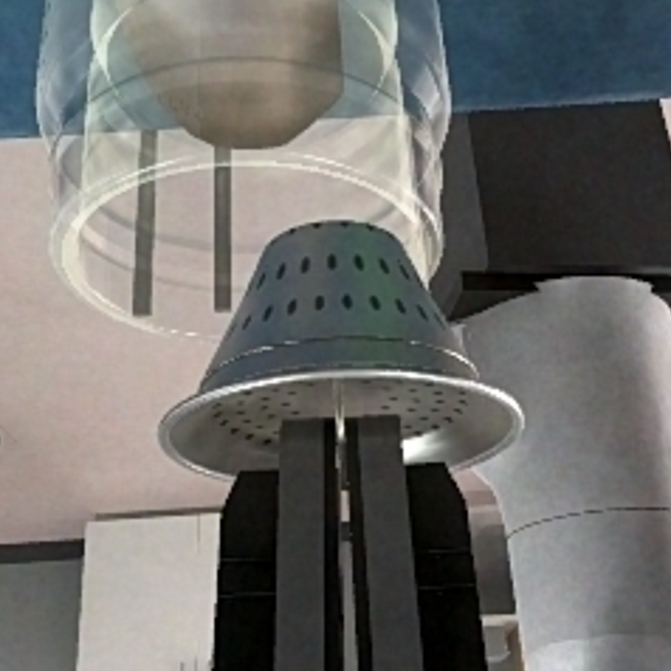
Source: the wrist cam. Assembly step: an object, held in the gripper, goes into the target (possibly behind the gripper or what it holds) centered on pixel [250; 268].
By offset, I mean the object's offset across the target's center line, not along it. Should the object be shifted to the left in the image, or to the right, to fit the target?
It should be shifted to the left.
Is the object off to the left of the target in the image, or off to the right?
It's off to the right.
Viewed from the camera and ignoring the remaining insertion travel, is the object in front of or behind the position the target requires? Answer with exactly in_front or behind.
in_front
